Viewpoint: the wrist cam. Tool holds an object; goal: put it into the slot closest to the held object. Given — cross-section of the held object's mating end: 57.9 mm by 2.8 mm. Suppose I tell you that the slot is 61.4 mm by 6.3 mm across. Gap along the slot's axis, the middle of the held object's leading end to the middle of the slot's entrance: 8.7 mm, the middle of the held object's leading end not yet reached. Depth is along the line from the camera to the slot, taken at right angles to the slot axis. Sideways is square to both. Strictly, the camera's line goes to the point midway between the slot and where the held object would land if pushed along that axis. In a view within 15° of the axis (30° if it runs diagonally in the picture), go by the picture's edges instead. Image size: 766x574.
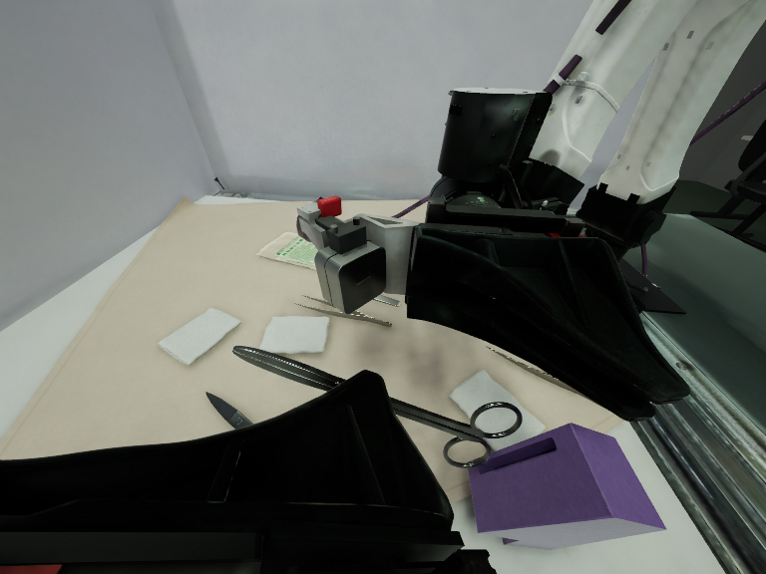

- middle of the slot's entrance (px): [512, 457]
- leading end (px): [500, 444]
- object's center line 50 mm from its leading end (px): [430, 419]
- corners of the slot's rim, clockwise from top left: [477, 463], [552, 436], [557, 449], [479, 474]
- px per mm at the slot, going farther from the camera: 1.4
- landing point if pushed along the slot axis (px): [512, 447]
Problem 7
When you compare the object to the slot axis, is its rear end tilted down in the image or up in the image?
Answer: up
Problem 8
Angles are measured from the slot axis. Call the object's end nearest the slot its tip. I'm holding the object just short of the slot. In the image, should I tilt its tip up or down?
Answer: Up
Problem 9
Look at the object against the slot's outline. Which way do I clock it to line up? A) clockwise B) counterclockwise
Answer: A
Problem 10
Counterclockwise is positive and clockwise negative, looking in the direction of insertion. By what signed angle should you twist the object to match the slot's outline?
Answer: -18°
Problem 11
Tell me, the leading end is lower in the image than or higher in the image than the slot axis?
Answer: higher
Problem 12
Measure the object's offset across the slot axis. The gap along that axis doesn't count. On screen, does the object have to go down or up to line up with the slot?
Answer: Down
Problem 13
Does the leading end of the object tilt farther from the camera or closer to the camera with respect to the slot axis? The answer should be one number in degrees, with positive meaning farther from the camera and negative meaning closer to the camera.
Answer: -1
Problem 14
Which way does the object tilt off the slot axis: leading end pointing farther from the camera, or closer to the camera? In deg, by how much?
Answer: closer, 1°
